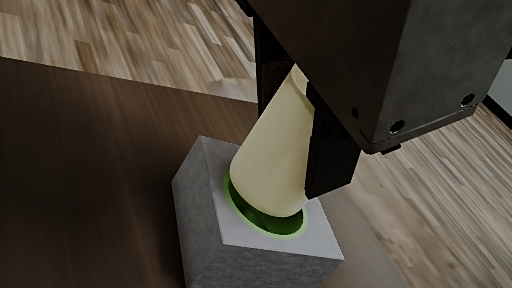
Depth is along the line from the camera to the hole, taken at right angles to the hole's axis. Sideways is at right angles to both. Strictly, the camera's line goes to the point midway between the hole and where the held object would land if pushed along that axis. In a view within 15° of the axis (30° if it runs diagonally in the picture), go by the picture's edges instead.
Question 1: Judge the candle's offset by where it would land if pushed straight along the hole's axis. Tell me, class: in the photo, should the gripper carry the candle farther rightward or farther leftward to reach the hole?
It should carry it farther rightward.
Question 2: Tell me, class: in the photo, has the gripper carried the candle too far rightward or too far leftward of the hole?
It has carried it too far leftward.
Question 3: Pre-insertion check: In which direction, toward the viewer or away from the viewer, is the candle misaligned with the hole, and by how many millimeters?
Away from the viewer, 7 mm
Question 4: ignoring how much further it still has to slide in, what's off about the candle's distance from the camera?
it's too far
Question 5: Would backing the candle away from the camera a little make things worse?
Yes
